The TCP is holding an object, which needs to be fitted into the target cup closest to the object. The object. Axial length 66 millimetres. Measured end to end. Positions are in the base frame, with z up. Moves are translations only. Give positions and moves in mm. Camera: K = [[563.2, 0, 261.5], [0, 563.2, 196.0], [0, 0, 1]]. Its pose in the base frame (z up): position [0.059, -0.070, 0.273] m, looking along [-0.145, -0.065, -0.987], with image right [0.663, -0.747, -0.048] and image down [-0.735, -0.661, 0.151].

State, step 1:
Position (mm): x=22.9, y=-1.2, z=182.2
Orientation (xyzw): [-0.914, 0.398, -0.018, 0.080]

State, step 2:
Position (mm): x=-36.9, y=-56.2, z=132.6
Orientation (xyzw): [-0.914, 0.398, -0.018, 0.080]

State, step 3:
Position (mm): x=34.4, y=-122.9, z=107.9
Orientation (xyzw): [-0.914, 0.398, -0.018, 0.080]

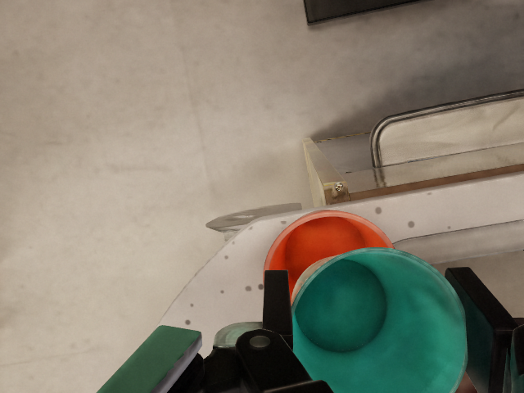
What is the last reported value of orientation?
[-0.914, 0.398, -0.018, 0.080]
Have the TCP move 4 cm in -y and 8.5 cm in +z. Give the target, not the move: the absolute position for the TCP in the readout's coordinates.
x=34.4, y=-162.9, z=192.9
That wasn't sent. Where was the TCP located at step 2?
x=-36.9, y=-56.2, z=132.6
